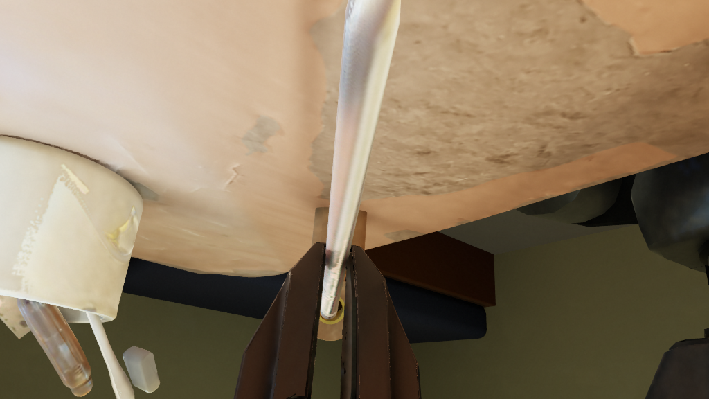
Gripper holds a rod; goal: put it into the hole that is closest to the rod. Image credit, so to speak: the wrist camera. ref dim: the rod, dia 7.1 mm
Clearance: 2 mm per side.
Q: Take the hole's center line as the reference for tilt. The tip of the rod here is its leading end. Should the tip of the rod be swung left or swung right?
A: It should be swung right.
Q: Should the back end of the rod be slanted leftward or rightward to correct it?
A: It should be slanted leftward.
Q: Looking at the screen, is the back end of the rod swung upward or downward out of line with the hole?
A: upward
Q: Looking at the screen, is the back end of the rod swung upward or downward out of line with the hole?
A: upward
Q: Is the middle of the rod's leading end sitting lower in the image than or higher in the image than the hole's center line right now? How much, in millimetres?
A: 1.5 mm higher
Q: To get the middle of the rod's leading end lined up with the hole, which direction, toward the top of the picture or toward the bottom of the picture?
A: down
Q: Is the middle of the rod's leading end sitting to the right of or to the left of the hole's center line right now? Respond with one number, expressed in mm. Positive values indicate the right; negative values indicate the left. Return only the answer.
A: 0.0
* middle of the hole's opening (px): (330, 309)
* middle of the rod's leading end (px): (328, 310)
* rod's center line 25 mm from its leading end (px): (331, 295)
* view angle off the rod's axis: 13 degrees
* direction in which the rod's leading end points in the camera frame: [-0.08, 0.43, 0.90]
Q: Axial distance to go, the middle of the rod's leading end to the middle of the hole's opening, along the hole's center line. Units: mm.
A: Hard to tell when looking along the axis: about 0 to 23 mm. A look from the side would help.
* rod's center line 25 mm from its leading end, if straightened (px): (325, 322)
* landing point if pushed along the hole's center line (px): (330, 305)
